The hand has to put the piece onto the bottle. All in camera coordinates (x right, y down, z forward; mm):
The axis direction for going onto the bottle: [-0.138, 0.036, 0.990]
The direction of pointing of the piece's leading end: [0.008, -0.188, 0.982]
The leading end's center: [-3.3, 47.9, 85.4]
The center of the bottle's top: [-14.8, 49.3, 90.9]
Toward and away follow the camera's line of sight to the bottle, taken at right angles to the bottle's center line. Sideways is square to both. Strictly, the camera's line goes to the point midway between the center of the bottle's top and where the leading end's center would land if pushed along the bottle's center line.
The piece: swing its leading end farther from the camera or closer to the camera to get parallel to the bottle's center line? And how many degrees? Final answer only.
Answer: 12° farther
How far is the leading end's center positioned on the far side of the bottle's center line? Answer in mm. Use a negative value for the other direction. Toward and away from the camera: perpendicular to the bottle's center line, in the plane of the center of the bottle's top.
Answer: -0.4
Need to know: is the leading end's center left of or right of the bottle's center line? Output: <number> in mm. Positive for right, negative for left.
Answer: +10.7
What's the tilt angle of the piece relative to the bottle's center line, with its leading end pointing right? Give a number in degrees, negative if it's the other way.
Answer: +9
